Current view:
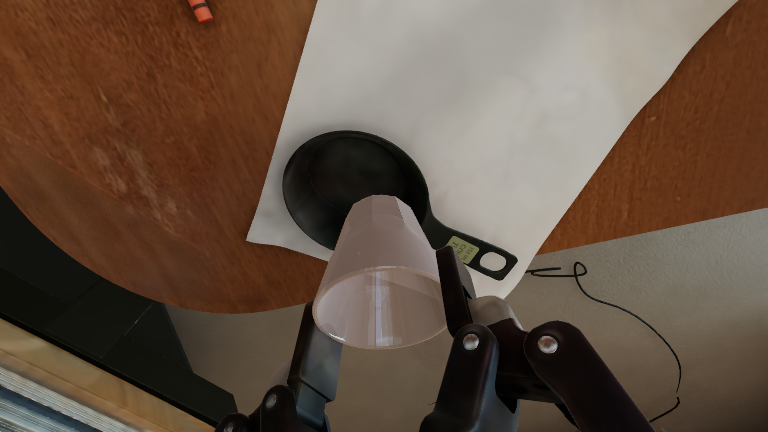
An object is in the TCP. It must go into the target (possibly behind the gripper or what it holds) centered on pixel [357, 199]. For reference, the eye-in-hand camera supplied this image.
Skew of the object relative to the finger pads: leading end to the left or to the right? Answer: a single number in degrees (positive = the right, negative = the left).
-1
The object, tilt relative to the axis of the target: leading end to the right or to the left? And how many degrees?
left, 2°
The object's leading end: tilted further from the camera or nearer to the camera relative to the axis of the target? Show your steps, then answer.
If it were straight, the object would be seen about 27° from end-on
It's seen about 42° from end-on
Its tail end leans 42 - 27 = 15° further from the camera, so its leading end points nearer to the camera
Answer: nearer
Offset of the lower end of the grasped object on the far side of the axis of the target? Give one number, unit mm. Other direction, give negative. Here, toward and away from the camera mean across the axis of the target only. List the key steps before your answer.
Leading end at (379, 219), target at (357, 199)
Gap along the axis ≈ 30.7 mm
Pushed straight in, it lands at (378, 197)
Its miss has a component of 3.1 px nearer to the camera
Scale that way ≈ 1.5 px/mm
Offset = 3.1 / 1.5 = 2.1 mm
Answer: -2.1
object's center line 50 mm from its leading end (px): (384, 299)
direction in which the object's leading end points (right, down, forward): [-0.05, -0.66, 0.75]
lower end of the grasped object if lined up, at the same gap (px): (354, 222)
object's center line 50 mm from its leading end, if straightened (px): (382, 275)
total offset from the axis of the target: 13.4 mm
